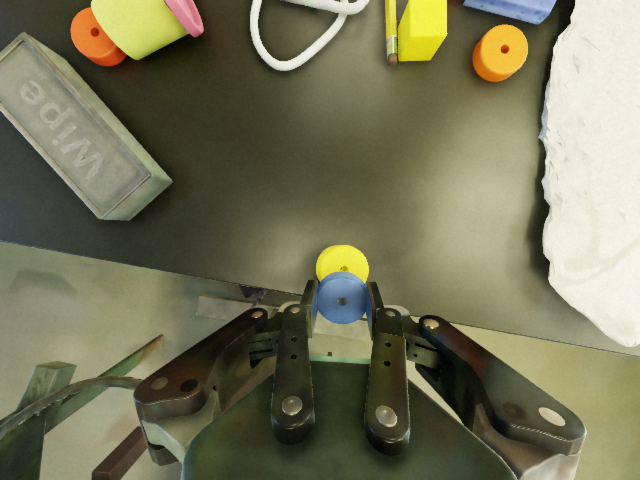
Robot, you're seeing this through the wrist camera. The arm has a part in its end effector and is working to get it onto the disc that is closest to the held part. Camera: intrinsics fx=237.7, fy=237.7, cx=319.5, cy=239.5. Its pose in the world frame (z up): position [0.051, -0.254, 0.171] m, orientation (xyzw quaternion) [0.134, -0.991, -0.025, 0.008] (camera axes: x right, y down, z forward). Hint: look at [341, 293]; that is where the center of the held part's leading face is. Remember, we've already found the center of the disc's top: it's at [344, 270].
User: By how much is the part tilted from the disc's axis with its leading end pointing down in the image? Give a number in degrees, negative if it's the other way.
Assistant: -12
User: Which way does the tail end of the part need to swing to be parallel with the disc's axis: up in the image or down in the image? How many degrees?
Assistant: 12° up
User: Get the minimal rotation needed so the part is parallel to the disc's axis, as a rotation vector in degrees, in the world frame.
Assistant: [13, -2, 0]
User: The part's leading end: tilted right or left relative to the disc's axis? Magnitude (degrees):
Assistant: 6° right
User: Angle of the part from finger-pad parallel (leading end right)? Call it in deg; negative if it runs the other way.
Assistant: 0
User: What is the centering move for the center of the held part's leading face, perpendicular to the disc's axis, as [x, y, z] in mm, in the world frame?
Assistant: [2.2, -16.2, 0.0]
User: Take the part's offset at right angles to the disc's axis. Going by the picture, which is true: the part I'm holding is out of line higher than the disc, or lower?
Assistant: lower
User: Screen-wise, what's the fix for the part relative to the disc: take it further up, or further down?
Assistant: Take it further up on the screen.
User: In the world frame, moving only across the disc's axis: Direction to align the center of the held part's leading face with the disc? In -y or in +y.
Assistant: -y
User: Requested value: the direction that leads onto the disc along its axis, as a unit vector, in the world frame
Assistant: [0.00, 0.00, -1.00]
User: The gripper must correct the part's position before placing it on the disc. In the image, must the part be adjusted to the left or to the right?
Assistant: To the right
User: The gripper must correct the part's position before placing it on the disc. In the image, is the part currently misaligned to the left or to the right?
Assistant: To the left
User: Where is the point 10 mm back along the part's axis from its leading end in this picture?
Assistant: [341, 300]
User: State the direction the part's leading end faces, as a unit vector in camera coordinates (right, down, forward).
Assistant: [0.09, -0.25, 0.96]
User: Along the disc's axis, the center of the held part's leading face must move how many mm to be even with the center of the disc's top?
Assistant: Can't tell exactly from nearly end-on: probably 0 to 9 mm. A look from the side would settle it.
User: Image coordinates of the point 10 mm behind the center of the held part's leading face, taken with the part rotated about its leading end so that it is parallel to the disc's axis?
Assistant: [343, 298]
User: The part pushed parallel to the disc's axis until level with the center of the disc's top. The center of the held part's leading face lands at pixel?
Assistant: [341, 292]
